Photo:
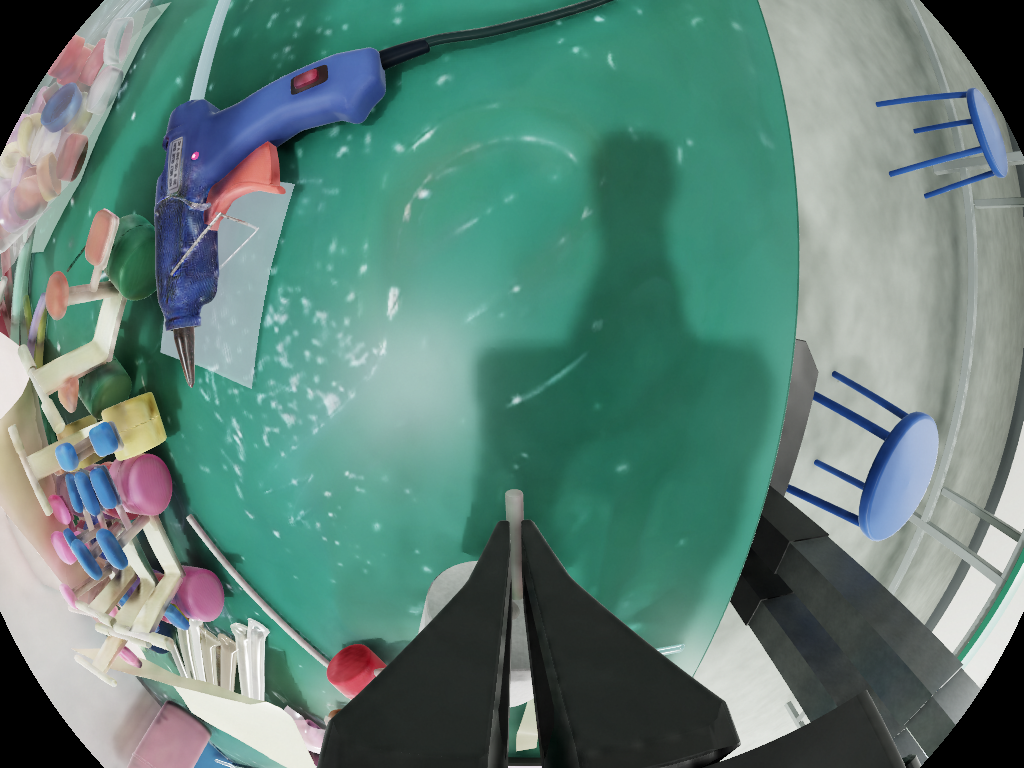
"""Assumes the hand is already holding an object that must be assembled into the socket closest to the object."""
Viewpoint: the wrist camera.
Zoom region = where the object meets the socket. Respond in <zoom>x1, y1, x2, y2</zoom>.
<zoom>460, 510, 600, 650</zoom>
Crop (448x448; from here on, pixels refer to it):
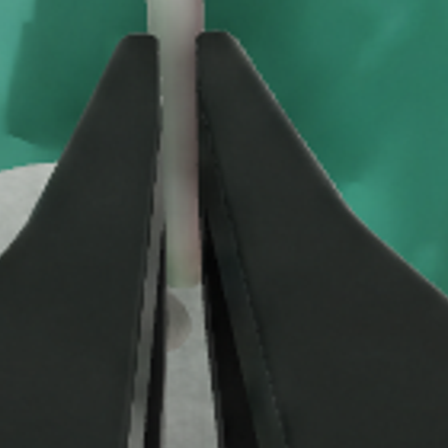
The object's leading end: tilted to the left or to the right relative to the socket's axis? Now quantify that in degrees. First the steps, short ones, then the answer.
Leading end at (182, 274)
30 mm back along its center line: (175, 22)
If it were straight, that would be at (279, 32)
The difference has a component of 100.1 px to the left
At about 11.76 px/mm, that's 100.1 / 11.76 = 8.5 mm
Its rear end leans asin(8.5 / 30) = 16° that way, so its leading end points to the right
=> 16° right
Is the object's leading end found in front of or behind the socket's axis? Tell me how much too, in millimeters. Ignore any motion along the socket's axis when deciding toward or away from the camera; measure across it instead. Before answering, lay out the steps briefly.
Leading end at (182, 274), socket at (140, 315)
Gap along the axis ≈ 8.7 mm
Pushed straight in, it lands at (159, 331)
Its miss has a component of 8.0 px toward the viewer
Scale that way ≈ 6.65 px/mm
Offset = 8.0 / 6.65 = 1.2 mm
=> 1.2 mm in front
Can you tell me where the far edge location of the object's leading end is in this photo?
(188, 259)
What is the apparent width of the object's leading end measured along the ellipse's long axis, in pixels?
49
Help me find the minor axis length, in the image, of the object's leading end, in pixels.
32
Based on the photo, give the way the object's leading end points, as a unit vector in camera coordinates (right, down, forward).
[0.03, 0.98, 0.22]
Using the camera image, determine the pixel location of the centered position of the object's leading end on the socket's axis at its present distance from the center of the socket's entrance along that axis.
(162, 259)
